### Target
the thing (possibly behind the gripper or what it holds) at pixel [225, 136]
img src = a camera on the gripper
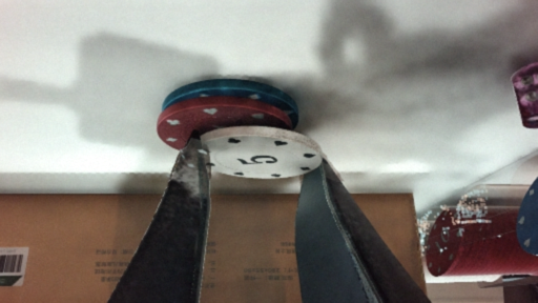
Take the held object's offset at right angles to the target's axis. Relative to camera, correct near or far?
Near
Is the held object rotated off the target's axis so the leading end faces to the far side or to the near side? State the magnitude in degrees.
1.0° to the near side
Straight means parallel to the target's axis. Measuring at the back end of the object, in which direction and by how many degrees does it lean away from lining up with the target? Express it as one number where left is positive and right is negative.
+3.2°
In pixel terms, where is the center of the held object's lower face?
[257, 151]
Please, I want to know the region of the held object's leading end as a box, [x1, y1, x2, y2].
[193, 125, 322, 170]
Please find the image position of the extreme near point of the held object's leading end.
[260, 125]
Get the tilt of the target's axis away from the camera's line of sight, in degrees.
67.1
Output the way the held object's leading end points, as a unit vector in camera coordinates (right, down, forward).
[0.04, -0.94, 0.34]
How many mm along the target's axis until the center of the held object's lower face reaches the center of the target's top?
2.0 mm
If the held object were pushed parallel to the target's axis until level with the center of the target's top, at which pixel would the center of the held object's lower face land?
[257, 144]
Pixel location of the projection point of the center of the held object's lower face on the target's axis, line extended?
[225, 143]
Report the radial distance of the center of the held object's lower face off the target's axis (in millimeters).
11.5
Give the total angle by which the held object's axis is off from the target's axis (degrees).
3.3
